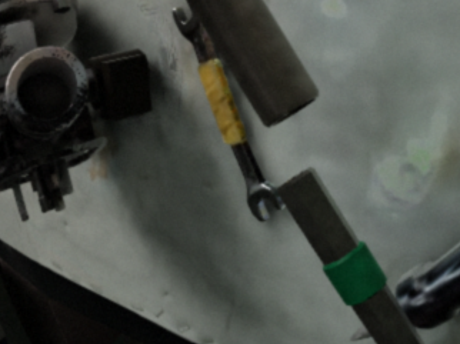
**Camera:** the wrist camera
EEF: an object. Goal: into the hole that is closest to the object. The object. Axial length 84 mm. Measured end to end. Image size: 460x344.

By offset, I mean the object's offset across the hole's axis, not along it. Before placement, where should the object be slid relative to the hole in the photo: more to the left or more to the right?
It should be slid more to the right.
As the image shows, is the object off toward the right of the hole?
No
